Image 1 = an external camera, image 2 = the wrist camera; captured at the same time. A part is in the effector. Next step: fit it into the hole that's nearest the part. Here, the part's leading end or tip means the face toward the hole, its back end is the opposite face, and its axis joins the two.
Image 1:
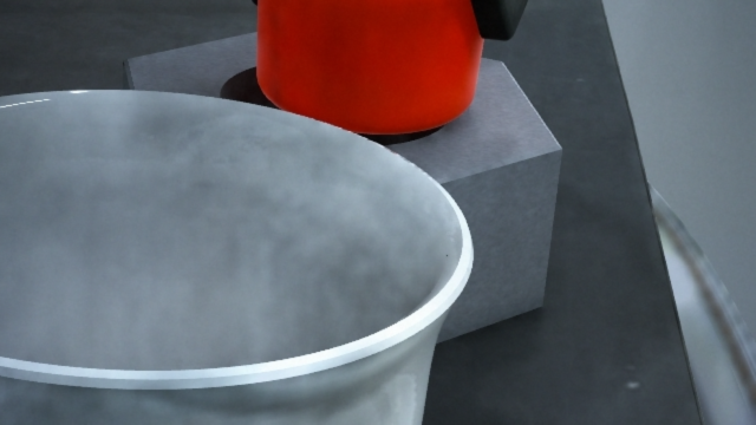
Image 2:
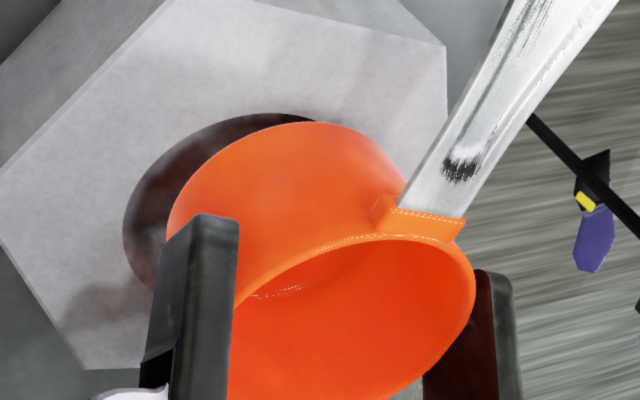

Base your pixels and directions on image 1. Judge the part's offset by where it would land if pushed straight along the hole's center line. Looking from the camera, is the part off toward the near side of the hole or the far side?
Far side
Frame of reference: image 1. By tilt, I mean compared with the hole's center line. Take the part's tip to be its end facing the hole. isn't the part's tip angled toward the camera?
no
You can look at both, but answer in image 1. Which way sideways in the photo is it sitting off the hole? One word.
right
